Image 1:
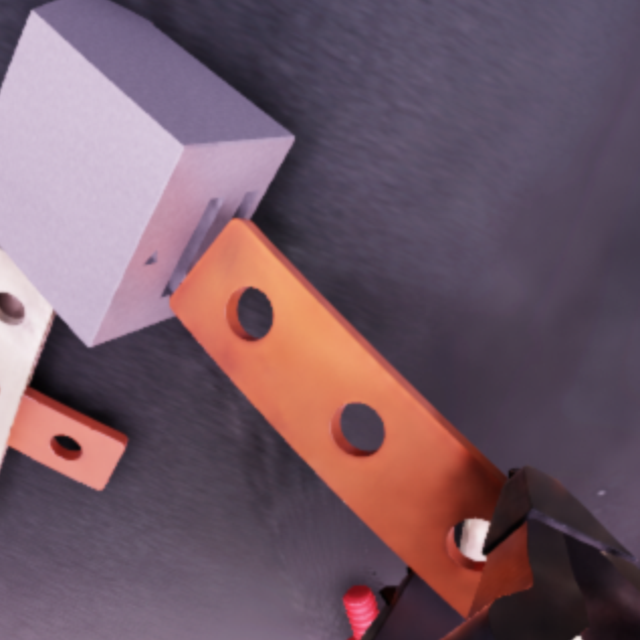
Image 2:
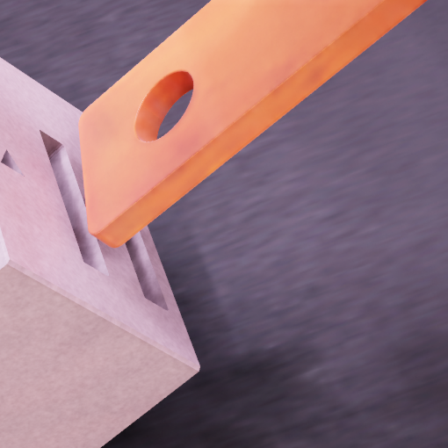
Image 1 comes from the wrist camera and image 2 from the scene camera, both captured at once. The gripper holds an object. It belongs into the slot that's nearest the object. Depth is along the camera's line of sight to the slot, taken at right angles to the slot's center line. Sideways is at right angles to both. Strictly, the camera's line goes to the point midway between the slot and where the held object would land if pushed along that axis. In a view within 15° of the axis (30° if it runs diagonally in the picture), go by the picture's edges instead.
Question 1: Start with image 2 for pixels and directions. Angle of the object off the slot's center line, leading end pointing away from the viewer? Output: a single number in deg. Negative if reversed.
6
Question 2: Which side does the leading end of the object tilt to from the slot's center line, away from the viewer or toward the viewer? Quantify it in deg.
away, 6 deg
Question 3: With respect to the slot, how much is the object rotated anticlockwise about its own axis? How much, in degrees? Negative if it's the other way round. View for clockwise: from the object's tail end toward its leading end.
-9
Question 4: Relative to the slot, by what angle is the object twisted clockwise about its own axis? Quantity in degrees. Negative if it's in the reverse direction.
9
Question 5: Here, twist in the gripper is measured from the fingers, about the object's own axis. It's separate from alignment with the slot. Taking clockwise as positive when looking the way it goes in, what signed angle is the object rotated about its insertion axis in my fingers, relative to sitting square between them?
10°
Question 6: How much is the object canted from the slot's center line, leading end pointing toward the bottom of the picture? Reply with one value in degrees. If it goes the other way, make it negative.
-1
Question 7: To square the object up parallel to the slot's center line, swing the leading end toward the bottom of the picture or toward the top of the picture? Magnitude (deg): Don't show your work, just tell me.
down, 1 deg
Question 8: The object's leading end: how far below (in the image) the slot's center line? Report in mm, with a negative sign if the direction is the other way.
0
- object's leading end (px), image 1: [204, 259]
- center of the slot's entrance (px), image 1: [191, 248]
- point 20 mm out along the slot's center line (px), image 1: [250, 301]
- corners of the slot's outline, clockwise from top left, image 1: [210, 199], [226, 196], [175, 292], [159, 298]
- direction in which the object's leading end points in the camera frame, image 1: [-0.69, -0.63, 0.36]
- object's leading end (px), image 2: [93, 184]
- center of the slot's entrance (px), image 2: [73, 201]
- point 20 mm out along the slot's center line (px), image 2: [164, 123]
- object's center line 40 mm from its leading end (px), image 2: [278, 30]
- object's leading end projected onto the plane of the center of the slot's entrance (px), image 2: [73, 201]
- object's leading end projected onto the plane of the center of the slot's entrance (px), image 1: [192, 248]
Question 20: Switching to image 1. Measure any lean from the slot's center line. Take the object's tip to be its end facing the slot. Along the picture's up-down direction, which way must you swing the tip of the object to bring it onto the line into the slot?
Downward
